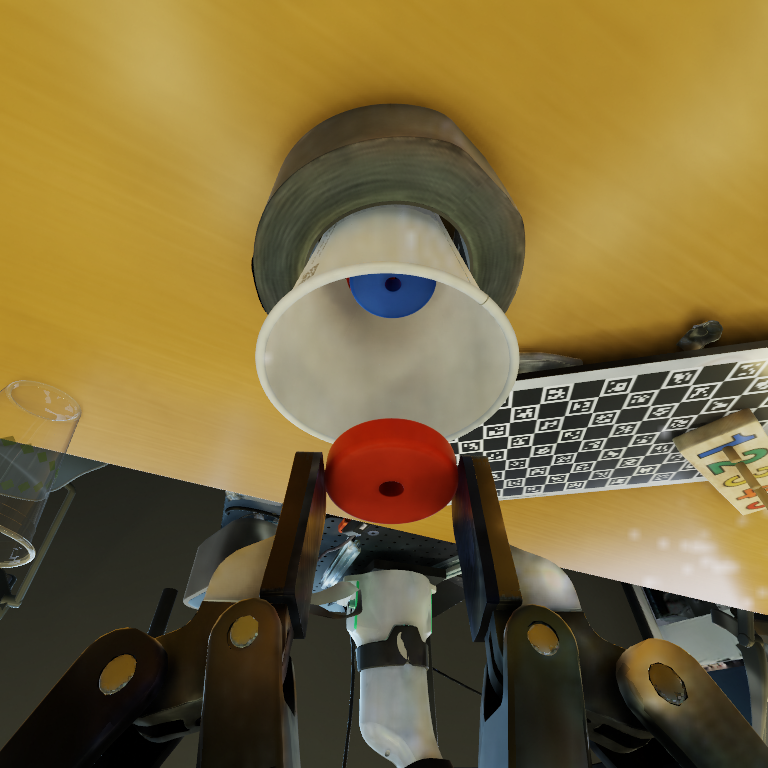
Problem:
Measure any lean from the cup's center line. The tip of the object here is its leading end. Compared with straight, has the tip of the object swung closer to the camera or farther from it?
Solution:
farther
